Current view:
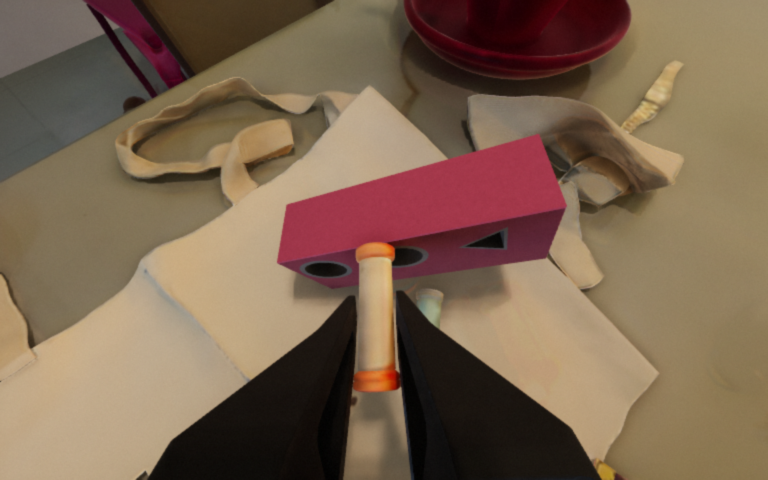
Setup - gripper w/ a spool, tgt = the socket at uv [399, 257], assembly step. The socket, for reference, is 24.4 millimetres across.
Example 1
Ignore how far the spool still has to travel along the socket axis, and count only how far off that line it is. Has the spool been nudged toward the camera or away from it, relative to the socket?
Toward it
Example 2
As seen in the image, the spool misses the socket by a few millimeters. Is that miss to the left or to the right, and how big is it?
To the left, 12.2 mm
